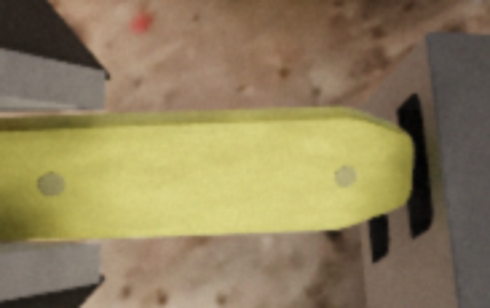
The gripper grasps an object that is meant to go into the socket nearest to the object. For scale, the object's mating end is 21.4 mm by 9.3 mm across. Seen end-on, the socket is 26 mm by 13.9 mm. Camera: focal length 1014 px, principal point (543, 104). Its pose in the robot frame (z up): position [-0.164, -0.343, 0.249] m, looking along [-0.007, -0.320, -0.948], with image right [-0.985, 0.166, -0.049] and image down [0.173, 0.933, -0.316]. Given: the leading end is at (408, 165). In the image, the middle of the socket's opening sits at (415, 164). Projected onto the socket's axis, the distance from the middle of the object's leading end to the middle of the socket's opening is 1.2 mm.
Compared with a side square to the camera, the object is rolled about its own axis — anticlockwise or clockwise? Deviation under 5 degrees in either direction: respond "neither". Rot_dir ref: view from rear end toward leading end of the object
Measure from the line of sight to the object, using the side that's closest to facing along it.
Clockwise

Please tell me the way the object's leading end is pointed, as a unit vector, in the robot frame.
[-0.90, 0.02, -0.44]

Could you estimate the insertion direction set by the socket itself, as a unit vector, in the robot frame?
[-0.88, 0.00, -0.47]

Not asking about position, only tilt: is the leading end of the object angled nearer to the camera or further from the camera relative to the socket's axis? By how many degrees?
Nearer, 1.8 degrees

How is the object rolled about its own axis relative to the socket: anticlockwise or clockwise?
Clockwise

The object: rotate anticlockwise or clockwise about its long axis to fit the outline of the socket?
Anticlockwise

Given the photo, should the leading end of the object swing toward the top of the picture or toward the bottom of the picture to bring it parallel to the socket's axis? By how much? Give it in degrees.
Up, 0.5 degrees

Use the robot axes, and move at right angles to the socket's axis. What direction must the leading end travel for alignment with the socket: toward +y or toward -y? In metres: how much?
-y, 0.0001 m

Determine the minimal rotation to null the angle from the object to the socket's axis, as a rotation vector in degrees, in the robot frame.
[0, -2, 1]

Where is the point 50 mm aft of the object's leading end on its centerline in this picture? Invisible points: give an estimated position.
(119, 172)

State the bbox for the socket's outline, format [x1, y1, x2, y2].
[397, 93, 432, 239]

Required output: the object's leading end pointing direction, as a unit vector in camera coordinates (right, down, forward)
[0.91, 0.00, 0.42]

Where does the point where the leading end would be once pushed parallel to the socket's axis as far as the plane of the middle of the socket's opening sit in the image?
(414, 165)
